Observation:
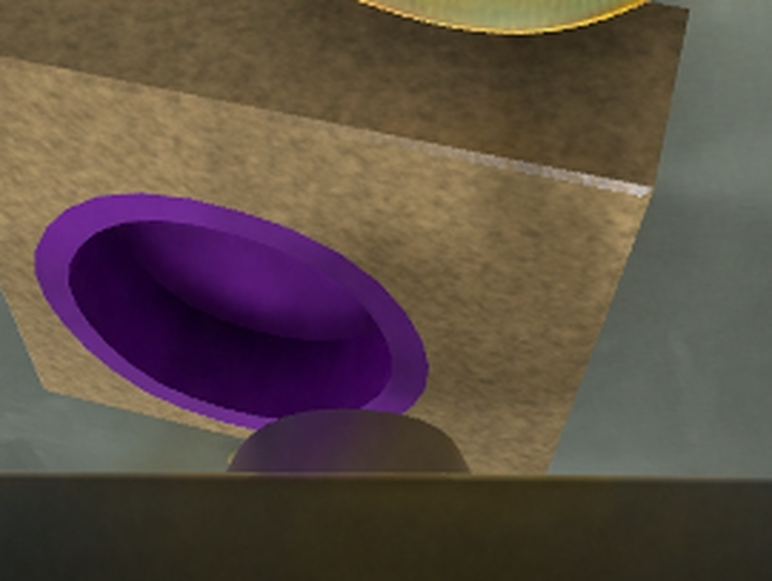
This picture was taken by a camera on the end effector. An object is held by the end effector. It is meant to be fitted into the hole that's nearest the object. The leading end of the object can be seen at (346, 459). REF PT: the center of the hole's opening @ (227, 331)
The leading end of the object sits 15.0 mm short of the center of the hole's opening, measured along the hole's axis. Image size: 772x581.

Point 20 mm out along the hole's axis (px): (184, 451)
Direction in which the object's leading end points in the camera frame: [0.02, -0.89, 0.46]
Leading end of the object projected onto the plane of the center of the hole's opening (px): (373, 367)
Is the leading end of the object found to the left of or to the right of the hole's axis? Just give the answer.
Right
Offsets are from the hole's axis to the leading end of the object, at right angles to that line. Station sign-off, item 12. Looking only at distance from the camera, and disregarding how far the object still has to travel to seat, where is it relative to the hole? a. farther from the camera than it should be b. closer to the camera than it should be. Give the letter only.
b
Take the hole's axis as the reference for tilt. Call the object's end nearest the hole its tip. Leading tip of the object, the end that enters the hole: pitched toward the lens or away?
Away
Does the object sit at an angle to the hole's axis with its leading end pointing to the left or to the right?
Left
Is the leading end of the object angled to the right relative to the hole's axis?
No
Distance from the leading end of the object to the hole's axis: 22 mm
